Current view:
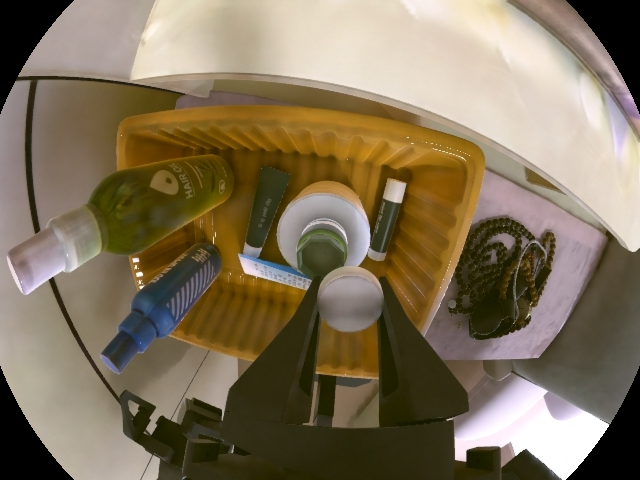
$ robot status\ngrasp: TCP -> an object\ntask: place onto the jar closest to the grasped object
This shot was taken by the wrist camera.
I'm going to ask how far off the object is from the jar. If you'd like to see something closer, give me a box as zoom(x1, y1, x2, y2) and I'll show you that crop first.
zoom(250, 230, 420, 400)
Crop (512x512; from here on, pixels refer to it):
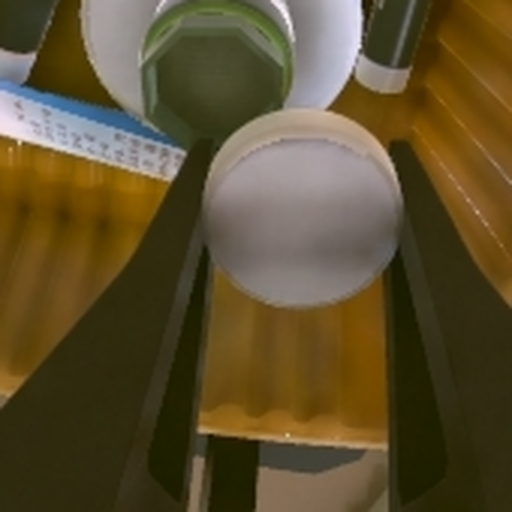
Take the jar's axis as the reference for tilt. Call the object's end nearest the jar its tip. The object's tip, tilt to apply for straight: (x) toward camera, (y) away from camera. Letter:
x
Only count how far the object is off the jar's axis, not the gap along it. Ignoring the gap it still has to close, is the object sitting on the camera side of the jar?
No
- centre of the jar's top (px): [212, 94]
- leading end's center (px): [301, 199]
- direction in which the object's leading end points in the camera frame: [0.10, -0.19, 0.98]
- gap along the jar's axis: 14.2 mm
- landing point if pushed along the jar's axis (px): [300, 154]
